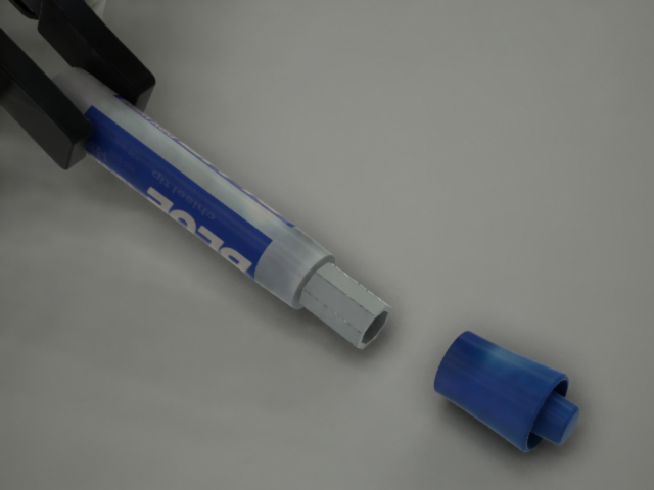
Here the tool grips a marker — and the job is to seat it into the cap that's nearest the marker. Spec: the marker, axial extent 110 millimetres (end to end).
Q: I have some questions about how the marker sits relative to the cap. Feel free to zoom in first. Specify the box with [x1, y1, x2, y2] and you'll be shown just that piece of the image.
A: [240, 180, 540, 480]
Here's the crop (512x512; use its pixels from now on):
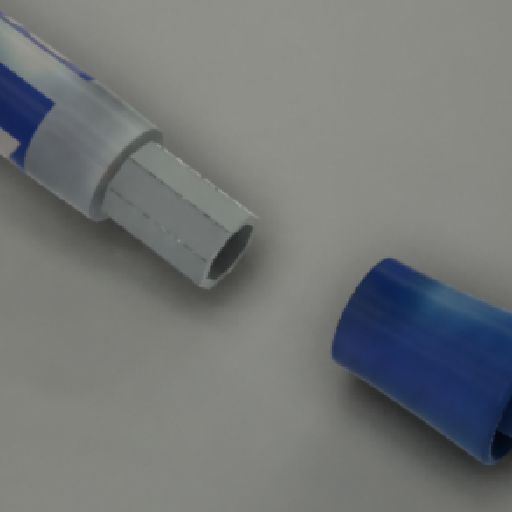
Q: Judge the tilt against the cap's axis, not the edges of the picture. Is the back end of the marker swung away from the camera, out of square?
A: No
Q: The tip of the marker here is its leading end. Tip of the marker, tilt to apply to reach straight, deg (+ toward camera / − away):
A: 8°
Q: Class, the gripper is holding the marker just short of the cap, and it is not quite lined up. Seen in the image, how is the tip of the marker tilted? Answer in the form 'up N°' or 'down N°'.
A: down 7°
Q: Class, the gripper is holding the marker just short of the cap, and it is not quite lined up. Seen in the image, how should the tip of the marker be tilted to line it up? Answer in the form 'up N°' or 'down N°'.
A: up 7°
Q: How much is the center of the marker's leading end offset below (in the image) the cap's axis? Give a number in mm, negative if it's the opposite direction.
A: 2.0
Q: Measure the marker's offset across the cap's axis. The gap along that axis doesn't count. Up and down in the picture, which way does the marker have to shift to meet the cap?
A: Up
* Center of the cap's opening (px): (365, 311)
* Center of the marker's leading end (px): (230, 252)
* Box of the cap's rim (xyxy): [334, 263, 394, 359]
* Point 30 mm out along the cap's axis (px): (184, 210)
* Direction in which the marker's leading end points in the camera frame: [0.76, 0.55, -0.35]
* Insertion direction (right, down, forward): [0.78, 0.41, -0.47]
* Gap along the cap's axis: 21.0 mm
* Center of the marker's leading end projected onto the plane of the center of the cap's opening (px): (358, 324)
